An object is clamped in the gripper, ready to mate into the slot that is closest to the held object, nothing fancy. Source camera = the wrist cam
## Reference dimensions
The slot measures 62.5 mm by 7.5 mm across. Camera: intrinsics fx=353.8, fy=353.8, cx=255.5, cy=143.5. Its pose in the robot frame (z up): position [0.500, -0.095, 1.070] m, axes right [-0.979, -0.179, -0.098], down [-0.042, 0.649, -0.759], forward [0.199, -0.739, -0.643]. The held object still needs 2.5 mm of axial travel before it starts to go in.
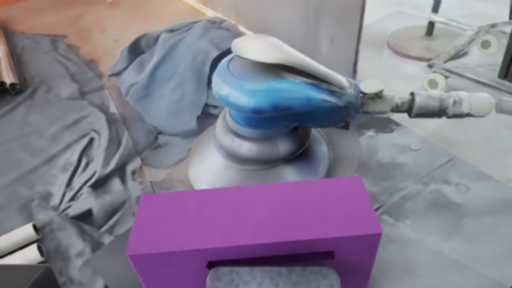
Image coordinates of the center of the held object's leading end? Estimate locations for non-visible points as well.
x=272, y=264
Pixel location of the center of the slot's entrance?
x=271, y=260
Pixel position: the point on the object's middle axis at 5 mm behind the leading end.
x=272, y=275
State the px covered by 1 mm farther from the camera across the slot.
1.2
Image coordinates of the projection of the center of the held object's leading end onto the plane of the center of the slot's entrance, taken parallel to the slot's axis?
x=271, y=260
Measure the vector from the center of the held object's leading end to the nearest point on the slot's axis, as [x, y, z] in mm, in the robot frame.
[0.0, 0.0, -0.1]
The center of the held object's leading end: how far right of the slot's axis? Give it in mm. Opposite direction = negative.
0
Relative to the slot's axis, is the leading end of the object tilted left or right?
right
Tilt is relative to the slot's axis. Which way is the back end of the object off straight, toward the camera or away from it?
Away from the camera, by 10°.
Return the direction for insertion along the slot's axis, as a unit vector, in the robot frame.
[0.23, -0.97, 0.00]
